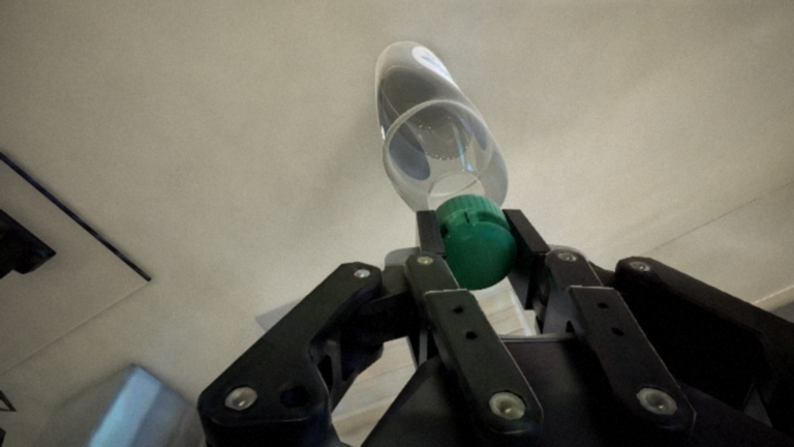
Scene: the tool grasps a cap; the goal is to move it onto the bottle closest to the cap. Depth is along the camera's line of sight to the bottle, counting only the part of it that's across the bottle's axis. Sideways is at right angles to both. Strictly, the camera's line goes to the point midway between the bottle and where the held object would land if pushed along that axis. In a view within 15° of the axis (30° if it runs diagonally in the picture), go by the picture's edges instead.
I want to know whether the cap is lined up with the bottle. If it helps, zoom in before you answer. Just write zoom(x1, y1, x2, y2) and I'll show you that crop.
zoom(380, 130, 530, 280)
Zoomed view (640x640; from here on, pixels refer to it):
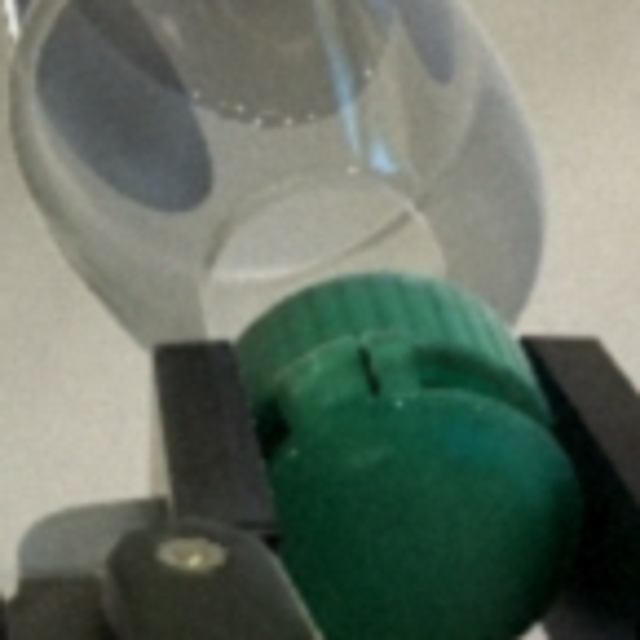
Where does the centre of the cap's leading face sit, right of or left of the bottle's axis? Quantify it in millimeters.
right, 0.2 mm
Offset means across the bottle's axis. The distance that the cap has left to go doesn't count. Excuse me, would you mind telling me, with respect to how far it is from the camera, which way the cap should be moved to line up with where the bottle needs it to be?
Nearer the camera
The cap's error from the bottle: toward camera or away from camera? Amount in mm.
Away from camera, 5.1 mm.
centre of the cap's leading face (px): (367, 416)
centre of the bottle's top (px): (319, 280)
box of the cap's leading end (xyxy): [202, 269, 531, 550]
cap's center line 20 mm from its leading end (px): (409, 545)
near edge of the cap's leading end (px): (320, 279)
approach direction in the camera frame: [-0.03, -0.50, 0.87]
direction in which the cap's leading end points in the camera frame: [-0.04, -0.51, 0.86]
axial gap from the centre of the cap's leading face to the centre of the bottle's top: 18.2 mm
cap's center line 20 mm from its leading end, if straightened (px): (409, 541)
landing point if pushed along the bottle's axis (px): (335, 323)
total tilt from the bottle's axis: 1.0 degrees
